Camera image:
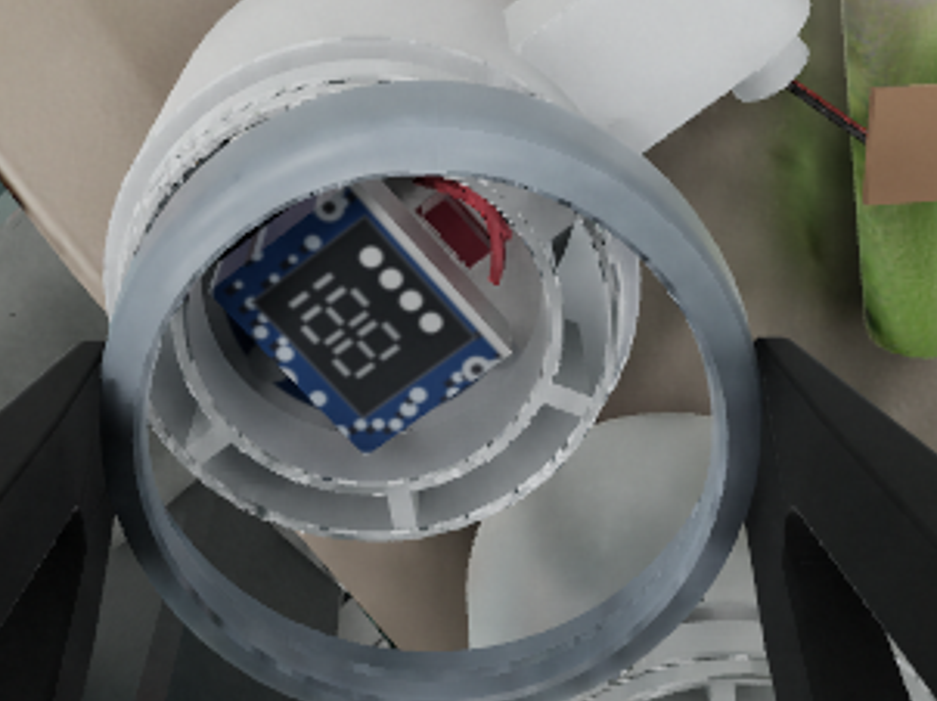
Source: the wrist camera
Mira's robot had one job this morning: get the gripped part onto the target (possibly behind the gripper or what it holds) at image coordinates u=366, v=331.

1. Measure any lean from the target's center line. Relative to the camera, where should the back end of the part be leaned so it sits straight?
Away from the camera
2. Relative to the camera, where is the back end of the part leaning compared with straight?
Toward the camera
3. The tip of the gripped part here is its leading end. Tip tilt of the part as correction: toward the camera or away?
As correction, the tip should be tilted 4° toward the camera.
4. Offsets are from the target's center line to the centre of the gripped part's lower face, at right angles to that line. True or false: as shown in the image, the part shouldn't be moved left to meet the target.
False
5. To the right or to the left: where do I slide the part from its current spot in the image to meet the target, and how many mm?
To the left, 6.1 mm
